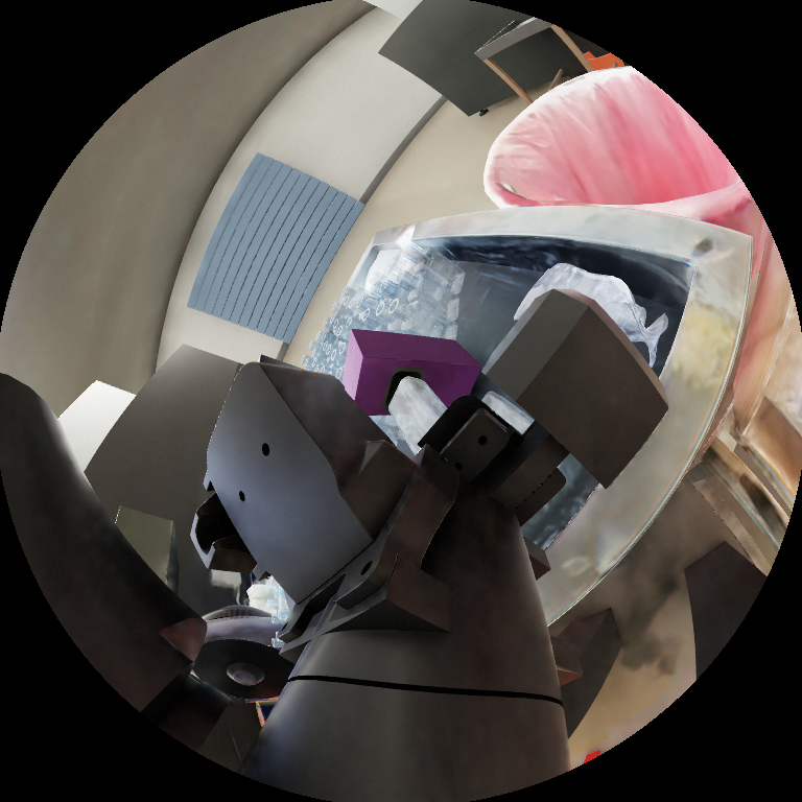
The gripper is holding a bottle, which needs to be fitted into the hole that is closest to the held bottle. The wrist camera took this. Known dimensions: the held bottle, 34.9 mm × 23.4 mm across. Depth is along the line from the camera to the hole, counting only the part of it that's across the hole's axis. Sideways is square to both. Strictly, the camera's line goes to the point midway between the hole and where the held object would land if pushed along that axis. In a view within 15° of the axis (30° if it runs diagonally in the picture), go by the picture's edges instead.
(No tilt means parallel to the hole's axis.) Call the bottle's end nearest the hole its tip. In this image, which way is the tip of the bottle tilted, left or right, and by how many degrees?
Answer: Left, 4 degrees
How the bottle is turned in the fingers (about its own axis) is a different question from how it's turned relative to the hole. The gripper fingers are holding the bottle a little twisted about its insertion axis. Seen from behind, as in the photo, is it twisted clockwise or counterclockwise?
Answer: Counterclockwise
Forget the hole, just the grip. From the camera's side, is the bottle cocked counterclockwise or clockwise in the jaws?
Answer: counterclockwise
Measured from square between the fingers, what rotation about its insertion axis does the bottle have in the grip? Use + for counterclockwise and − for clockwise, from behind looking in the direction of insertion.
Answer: 14°
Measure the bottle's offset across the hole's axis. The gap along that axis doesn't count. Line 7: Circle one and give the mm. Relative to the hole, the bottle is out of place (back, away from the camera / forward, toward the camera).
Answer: Back, away from the camera, 3 mm
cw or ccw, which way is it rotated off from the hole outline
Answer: cw
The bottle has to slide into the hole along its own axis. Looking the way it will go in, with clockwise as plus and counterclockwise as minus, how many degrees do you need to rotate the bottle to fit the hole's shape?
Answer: -13°
